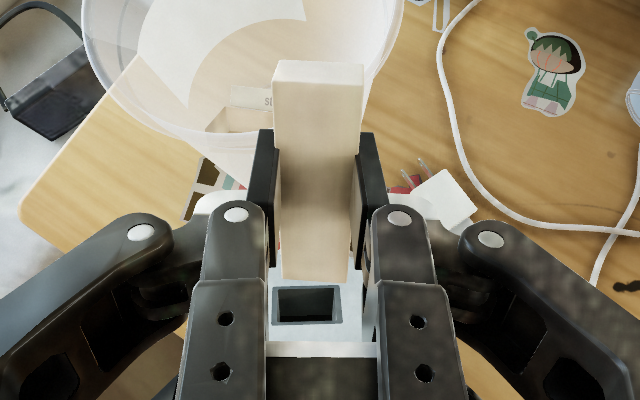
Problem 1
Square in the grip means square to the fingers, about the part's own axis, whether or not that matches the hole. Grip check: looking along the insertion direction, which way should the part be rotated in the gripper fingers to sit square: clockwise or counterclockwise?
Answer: Counterclockwise
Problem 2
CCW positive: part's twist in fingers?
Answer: -5°
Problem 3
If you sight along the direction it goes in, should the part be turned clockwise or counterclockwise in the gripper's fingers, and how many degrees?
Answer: Counterclockwise, 5 degrees
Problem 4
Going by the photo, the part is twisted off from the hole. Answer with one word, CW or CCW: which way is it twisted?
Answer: CW
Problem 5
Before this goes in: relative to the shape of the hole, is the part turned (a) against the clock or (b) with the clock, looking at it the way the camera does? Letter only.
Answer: b
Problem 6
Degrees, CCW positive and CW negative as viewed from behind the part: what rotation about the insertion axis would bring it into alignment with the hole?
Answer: 7°
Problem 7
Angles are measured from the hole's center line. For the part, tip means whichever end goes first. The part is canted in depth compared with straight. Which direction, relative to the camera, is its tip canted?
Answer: Toward the camera
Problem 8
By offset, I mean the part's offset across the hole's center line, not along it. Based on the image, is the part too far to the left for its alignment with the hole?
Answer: No
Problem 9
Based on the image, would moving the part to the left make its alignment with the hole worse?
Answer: No
